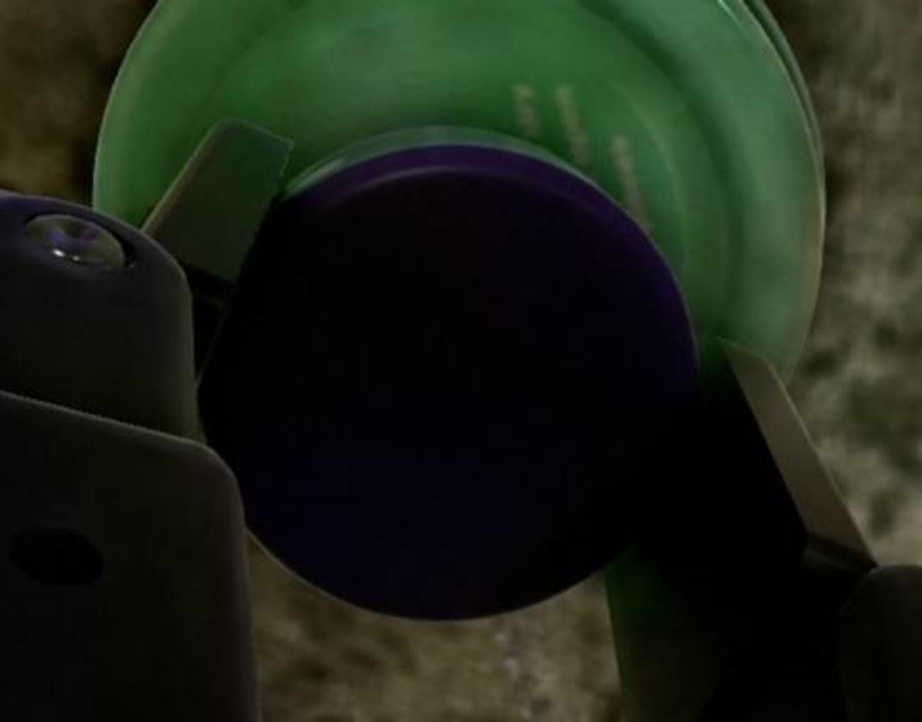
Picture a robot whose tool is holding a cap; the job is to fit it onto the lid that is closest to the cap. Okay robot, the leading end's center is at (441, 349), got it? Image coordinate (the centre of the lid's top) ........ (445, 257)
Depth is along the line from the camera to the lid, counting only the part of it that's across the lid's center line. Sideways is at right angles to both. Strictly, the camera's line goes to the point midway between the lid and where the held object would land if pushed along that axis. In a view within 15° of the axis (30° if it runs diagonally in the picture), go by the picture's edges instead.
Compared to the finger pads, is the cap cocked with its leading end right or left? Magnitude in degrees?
Left, 2°

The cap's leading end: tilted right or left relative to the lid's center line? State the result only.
Left

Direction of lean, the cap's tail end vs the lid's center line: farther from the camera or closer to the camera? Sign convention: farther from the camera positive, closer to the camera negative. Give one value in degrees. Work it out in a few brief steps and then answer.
Leading end at (441, 349)
10 mm back along its center line: (449, 385)
If it were straight, that would be at (424, 392)
The difference has a component of 15.1 px closer to the camera
At about 11.16 px/mm, that's 15.1 / 11.16 = 1.4 mm
Its tail end leans asin(1.4 / 10) = 8° that way, so its leading end points farther from the camera
=> -8

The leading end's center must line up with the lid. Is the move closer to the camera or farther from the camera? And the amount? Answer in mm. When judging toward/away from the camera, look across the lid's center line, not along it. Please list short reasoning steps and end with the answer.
Leading end at (441, 349), lid at (445, 257)
Gap along the axis ≈ 7.6 mm
Pushed straight on, it lands at (452, 322)
Its miss has a component of 56.0 px farther from the camera
Scale that way ≈ 10.01 px/mm
Offset = 56.0 / 10.01 = 5.6 mm
=> Closer, 5.6 mm

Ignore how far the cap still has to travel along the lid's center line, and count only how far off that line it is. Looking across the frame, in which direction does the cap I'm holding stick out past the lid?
To the right.

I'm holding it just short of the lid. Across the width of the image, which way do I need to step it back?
To the left.
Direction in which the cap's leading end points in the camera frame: [-0.10, -0.30, 0.95]
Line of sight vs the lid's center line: 18°
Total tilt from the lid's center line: 12°
